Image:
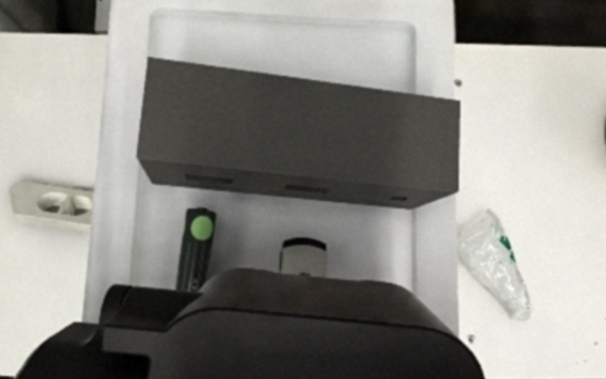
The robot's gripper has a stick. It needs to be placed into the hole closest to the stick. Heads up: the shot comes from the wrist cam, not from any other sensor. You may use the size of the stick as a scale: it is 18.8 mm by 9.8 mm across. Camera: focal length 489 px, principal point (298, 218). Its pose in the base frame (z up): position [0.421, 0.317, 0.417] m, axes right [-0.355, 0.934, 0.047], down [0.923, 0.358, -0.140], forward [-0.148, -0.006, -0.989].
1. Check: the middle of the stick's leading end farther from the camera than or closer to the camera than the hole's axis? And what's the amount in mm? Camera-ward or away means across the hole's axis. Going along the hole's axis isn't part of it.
Hard to tell from this view: probably between 12.0 mm closer and 1.0 mm farther. I'd look again from closer, or from another side.
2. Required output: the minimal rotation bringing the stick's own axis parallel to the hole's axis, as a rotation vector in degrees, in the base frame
[-2, 5, 0]
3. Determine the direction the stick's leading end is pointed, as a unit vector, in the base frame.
[-0.95, -0.30, -0.10]
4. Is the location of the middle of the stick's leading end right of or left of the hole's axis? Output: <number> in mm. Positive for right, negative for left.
0.1
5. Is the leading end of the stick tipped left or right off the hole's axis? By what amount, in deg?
1 deg left
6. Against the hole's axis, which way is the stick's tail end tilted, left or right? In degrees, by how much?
1 deg right
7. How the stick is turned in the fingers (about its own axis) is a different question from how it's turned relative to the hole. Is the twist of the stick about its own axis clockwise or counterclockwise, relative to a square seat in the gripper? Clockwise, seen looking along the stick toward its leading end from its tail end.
Clockwise
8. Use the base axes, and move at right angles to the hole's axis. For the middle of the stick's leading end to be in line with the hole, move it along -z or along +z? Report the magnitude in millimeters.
Unclear from this view: somewhere between 4.0 mm -z and 9.0 mm +z. I'd look again from closer, or from another side.
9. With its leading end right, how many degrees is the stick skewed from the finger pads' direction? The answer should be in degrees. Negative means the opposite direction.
-2
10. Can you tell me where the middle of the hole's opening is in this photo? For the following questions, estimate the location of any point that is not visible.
(307, 189)
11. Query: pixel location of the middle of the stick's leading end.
(304, 239)
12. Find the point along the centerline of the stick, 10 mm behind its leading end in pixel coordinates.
(303, 262)
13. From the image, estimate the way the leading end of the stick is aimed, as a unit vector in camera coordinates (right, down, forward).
[0.05, -0.97, 0.24]
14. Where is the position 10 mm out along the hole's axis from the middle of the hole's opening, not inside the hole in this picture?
(305, 211)
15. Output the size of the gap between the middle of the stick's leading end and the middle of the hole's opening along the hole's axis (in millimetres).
22.0
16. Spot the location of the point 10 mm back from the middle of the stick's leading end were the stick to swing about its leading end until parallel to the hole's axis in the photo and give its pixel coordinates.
(302, 262)
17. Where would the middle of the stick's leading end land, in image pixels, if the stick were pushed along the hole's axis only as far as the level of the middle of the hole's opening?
(307, 188)
